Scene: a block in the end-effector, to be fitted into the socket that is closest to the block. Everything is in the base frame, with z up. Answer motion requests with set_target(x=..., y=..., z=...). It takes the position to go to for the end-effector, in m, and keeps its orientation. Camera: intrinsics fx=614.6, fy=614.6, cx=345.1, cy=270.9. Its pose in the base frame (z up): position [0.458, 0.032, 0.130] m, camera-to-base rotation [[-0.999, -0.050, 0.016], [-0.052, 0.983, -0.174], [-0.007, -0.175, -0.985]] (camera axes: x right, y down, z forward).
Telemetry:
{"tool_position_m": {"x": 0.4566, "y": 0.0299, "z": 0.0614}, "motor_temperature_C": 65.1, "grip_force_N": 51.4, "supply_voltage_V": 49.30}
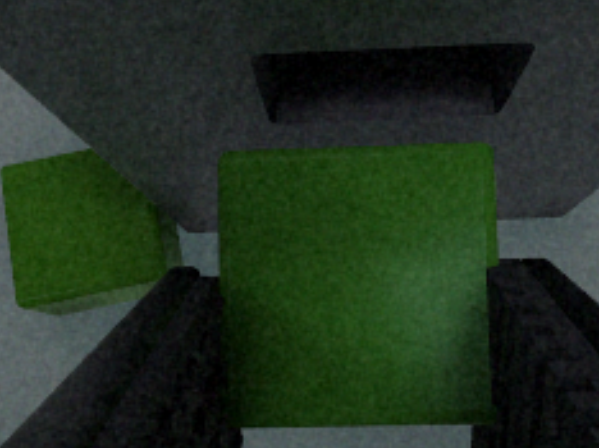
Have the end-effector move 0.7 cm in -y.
set_target(x=0.4566, y=0.0229, z=0.0614)
